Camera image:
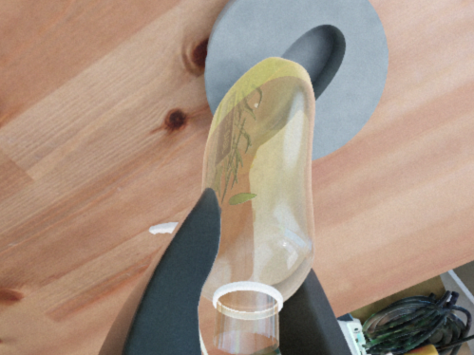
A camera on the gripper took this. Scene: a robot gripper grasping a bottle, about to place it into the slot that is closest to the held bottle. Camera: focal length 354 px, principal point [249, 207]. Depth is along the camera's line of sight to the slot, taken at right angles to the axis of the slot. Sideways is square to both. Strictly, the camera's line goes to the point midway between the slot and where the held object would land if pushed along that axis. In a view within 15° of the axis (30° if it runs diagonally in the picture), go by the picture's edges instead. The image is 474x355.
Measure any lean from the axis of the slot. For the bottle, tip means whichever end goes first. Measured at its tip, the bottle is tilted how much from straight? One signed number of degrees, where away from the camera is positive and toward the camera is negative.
-9°

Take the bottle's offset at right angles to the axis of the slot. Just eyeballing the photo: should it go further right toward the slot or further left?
It should go further right.

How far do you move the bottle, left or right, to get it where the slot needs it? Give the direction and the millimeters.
28.3 mm right

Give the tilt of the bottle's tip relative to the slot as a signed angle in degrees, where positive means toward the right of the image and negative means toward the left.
+14°

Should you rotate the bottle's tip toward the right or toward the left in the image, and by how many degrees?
Toward the left, 14°
